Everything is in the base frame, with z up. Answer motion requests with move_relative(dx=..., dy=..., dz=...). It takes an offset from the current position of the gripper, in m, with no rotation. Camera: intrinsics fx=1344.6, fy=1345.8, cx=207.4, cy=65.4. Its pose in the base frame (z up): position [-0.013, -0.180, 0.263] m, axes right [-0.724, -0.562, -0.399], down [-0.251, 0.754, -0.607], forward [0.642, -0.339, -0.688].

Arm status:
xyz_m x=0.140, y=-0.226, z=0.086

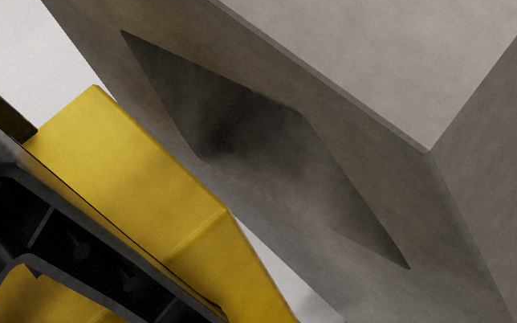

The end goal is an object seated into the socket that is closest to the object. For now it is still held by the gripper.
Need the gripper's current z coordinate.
0.086
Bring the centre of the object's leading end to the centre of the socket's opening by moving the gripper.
move_relative(dx=-0.005, dy=-0.013, dz=0.005)
